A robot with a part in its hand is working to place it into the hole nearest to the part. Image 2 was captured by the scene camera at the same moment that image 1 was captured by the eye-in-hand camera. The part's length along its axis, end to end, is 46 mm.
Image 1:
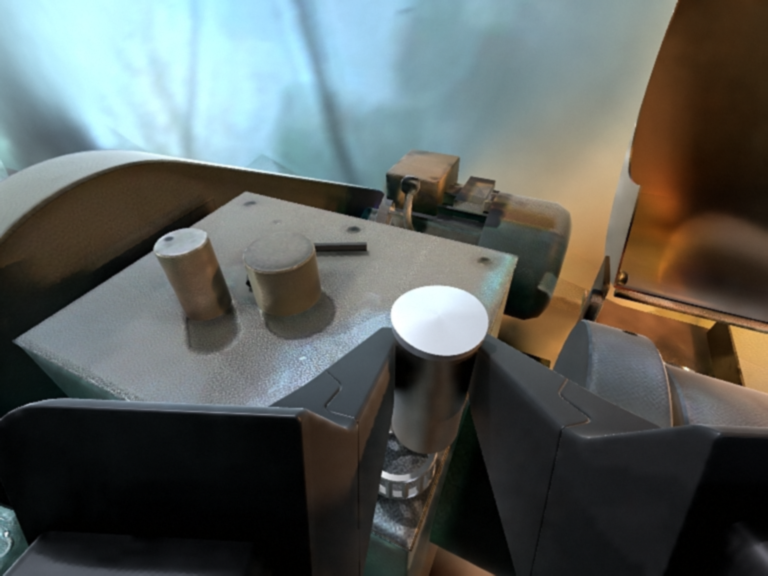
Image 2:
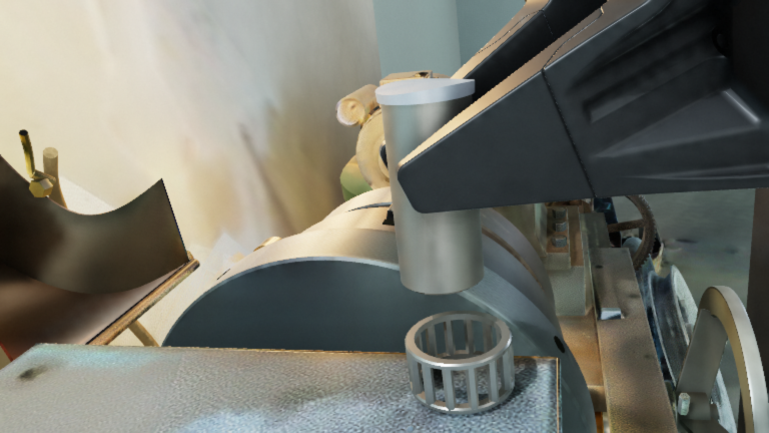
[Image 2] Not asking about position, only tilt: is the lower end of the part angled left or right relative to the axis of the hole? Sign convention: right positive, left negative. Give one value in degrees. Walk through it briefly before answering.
Lower end at (442, 277)
30 mm back along its center line: (431, 154)
If it were straight, that would be at (430, 155)
The difference has a component of 0.7 px right
At about 4.5 px/mm, that's 0.7 / 4.5 = 0.2 mm
Its tail end leans asin(0.2 / 30) = 0° that way
Answer: 0
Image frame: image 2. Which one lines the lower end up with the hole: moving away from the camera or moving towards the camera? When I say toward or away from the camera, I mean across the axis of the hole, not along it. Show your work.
Image 2: lower end at (442, 277), hole at (457, 335)
Image 1: lower end at (424, 422), hole at (398, 442)
Let g be the gap along the axis, d the offset away from image 2's camera, and s the offset to the right in image 2
s ≈ -2.2 mm
In image 2 it looks 13.6 mm out along the axis: 0.86 g + 0.51 d = 13.6
In image 1 it looks 7.7 mm across the axis (right is positive): 0.98 d - 0.22 s = 7.7
Solving: g = 11.4 mm, d = 7.4 mm
Answer: towards
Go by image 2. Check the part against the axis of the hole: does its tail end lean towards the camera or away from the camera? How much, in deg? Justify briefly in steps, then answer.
If it were straight, the part would be seen about 65° from end-on
It's seen about 66° from end-on
Its tail end leans 66 - 65 = 1° away from the camera, so its lower end points towards the camera
Answer: 1° away
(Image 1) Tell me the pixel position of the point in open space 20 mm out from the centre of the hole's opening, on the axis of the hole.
(399, 407)
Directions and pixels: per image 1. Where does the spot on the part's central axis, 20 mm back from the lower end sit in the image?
(430, 383)
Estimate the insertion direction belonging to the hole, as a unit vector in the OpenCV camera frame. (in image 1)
[0.02, 0.76, 0.65]
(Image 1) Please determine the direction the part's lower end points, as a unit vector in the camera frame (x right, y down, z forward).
[0.00, 0.75, 0.66]
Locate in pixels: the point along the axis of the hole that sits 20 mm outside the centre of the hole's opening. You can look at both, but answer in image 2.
(450, 256)
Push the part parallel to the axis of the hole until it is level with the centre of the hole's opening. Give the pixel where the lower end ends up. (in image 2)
(446, 320)
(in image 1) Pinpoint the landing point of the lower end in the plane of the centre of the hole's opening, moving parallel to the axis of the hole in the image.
(423, 441)
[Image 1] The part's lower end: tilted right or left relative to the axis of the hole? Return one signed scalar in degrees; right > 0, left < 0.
-1
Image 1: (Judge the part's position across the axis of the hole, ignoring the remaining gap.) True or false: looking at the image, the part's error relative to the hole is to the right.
True
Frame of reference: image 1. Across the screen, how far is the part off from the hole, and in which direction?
7.7 mm to the right
